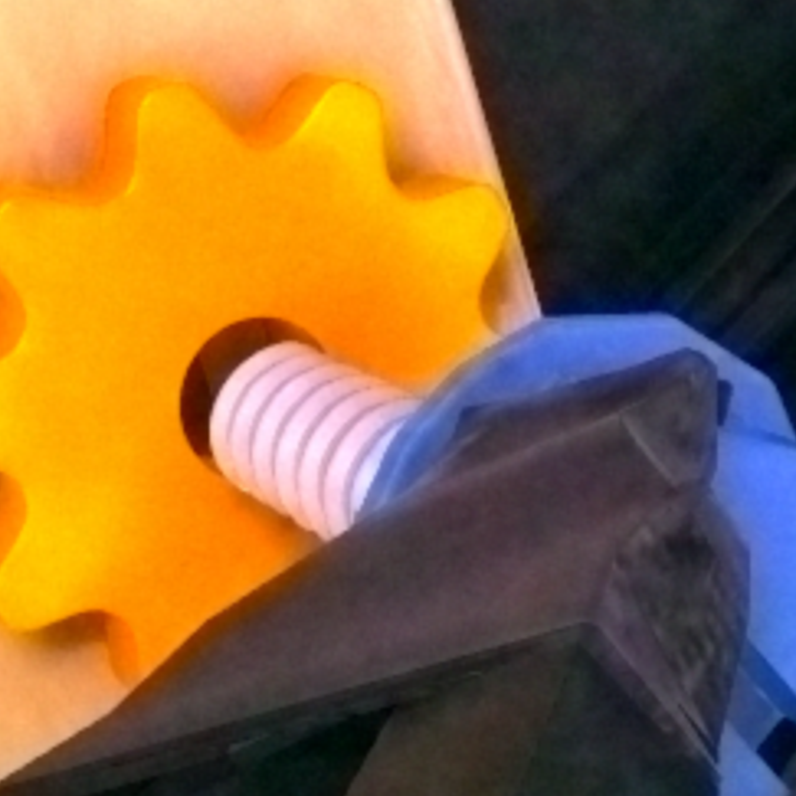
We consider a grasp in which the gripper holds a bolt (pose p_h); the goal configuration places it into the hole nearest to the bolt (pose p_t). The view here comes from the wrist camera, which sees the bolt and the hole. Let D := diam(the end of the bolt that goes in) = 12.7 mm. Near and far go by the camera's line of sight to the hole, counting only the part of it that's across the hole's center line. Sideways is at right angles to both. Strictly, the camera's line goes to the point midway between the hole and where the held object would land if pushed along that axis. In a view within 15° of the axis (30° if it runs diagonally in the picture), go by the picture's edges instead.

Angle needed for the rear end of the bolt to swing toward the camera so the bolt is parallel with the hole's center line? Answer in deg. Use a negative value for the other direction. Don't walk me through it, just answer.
5
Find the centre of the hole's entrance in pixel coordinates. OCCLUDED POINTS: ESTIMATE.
(259, 399)
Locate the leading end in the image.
(272, 407)
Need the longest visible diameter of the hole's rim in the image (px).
168 px
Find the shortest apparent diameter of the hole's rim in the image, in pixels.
151 px
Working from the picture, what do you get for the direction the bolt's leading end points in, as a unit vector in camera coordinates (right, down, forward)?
[-0.44, -0.10, 0.89]
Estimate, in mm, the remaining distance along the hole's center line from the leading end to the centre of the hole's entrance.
3.6 mm
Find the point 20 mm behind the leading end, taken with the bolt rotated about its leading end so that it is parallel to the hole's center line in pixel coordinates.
(370, 461)
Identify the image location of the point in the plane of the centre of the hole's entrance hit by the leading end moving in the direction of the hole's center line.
(257, 398)
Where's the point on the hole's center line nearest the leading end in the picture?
(275, 408)
